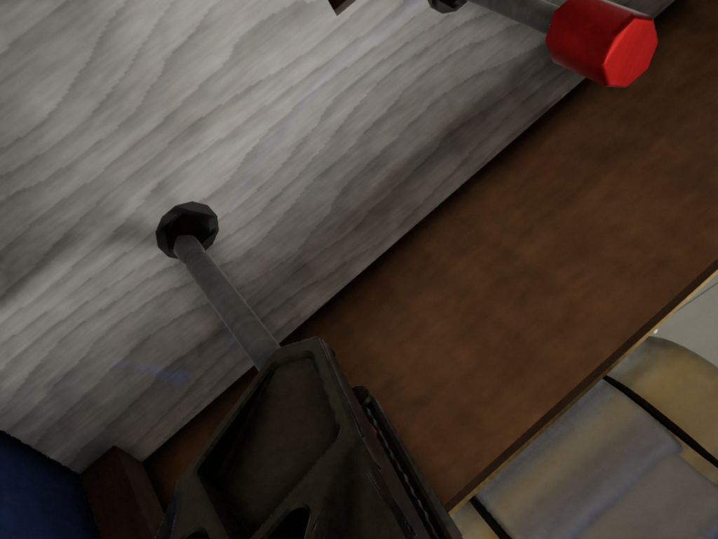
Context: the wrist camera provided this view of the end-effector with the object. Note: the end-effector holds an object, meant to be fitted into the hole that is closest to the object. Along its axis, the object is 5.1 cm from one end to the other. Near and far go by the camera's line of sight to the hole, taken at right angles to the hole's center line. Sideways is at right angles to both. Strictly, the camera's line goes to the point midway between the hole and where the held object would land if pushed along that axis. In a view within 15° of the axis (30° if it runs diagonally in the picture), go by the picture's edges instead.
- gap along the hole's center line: 1.0 mm
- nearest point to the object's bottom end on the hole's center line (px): (190, 234)
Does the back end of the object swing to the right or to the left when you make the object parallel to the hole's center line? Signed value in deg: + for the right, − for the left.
-1
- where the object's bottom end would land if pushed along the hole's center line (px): (178, 236)
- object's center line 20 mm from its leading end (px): (230, 306)
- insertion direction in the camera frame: [-0.49, -0.50, 0.71]
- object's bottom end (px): (180, 239)
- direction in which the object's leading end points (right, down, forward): [-0.50, -0.49, 0.71]
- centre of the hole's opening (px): (187, 231)
